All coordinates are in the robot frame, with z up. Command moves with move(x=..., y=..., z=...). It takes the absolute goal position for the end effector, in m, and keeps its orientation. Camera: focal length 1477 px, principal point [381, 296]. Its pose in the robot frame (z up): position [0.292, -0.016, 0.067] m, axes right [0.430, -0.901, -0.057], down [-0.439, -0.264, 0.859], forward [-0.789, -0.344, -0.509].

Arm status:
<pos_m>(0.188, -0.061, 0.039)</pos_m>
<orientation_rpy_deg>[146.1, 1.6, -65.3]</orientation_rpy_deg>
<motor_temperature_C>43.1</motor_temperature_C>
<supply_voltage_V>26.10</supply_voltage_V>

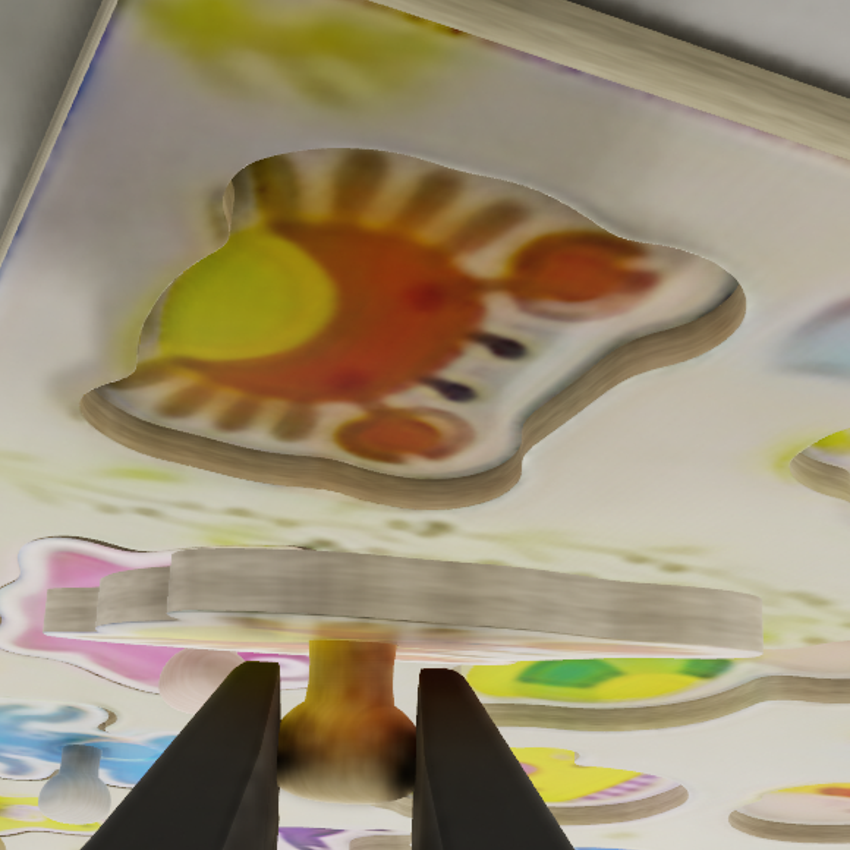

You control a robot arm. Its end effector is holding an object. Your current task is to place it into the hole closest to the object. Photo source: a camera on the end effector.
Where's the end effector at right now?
(0.188, -0.061, 0.039)

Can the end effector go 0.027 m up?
move(x=0.188, y=-0.061, z=0.066)
